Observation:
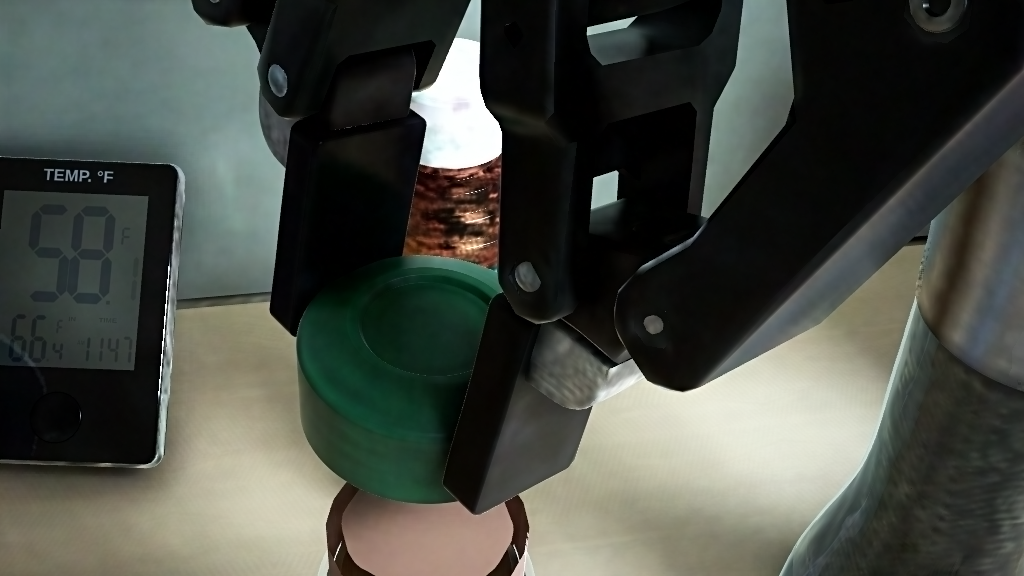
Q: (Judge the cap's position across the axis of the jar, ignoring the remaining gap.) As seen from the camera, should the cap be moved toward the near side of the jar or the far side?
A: near

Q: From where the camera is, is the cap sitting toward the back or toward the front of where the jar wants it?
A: back

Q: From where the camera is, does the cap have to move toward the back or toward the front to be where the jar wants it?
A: front

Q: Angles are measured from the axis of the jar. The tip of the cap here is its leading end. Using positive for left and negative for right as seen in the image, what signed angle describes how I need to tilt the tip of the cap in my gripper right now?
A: -4°

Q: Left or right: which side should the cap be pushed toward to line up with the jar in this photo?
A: right

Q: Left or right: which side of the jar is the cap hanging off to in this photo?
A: left

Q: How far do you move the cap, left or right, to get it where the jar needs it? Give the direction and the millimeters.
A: 1 mm right
